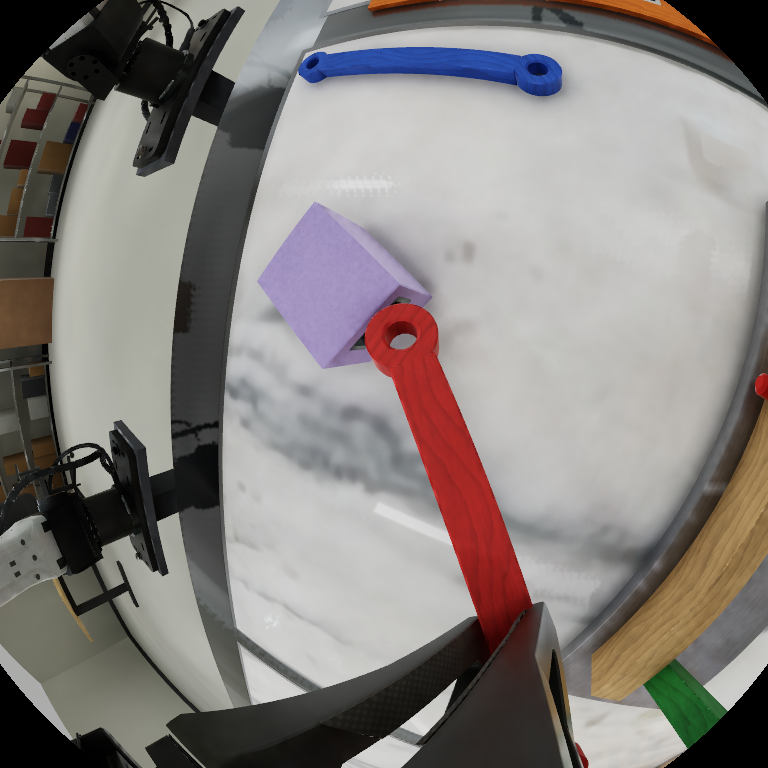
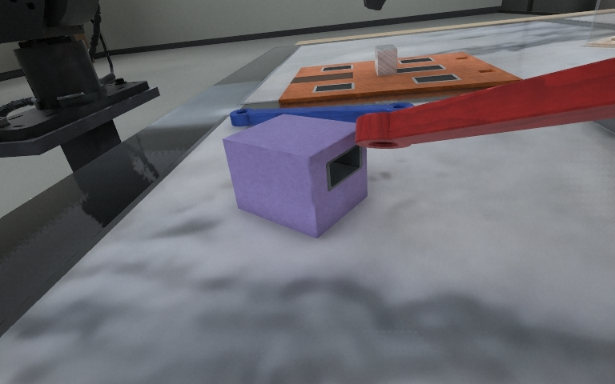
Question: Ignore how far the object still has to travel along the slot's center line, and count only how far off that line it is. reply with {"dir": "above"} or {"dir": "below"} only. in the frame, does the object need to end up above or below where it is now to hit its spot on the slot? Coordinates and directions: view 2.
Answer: {"dir": "below"}

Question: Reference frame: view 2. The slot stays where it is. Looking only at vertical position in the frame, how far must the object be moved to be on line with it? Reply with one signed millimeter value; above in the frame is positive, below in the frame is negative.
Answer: -14 mm

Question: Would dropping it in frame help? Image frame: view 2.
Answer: Yes

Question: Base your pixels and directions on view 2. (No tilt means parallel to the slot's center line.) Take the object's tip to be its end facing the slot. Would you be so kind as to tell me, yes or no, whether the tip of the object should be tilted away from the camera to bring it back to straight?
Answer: No

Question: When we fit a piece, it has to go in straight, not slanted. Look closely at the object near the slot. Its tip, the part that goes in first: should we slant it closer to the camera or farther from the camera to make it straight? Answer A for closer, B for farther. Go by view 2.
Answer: A

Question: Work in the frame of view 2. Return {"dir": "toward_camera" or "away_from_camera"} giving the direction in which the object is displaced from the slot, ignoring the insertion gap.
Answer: {"dir": "away_from_camera"}

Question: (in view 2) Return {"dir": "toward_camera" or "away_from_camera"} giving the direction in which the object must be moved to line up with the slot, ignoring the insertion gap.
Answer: {"dir": "toward_camera"}

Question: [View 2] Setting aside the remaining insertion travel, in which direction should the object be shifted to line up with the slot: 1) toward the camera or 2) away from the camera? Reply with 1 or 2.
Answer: 1

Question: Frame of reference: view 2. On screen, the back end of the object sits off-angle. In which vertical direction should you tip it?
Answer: Down

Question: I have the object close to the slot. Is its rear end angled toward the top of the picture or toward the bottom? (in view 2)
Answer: Top

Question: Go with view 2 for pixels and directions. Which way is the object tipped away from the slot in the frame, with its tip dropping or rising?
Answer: dropping

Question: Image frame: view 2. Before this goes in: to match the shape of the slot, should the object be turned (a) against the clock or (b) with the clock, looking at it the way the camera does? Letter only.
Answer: a

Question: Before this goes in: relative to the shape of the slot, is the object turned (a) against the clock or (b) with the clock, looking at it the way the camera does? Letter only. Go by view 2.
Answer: b

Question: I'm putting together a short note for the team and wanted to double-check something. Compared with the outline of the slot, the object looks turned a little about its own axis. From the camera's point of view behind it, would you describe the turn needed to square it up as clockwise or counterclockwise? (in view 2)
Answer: Counterclockwise

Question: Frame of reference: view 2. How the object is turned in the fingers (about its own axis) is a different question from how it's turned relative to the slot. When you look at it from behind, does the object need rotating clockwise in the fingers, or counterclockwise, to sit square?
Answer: counterclockwise

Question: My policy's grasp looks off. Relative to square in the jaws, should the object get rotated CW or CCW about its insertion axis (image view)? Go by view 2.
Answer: CCW

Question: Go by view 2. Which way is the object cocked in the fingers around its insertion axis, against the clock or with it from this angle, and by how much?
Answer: With the clock, 25.6°
